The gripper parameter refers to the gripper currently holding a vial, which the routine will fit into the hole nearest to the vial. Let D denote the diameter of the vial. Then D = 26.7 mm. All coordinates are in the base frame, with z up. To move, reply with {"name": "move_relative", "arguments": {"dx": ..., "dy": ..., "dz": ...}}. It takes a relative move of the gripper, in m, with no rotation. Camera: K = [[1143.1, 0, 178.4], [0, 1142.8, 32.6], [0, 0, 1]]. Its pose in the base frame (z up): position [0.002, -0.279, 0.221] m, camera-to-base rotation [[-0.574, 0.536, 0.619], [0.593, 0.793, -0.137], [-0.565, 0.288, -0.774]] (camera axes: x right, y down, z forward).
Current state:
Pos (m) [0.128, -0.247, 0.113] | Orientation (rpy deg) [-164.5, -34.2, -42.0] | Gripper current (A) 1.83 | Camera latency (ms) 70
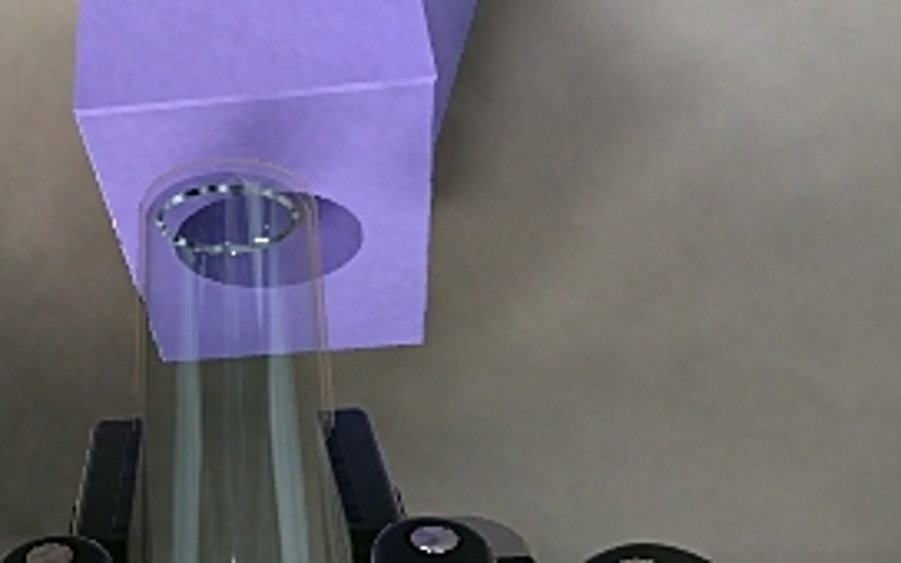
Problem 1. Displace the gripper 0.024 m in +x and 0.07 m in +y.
{"name": "move_relative", "arguments": {"dx": 0.024, "dy": 0.070, "dz": 0.000}}
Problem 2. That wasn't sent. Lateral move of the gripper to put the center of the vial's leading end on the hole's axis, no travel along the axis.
{"name": "move_relative", "arguments": {"dx": 0.009, "dy": 0.011, "dz": -0.011}}
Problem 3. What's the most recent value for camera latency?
70 ms
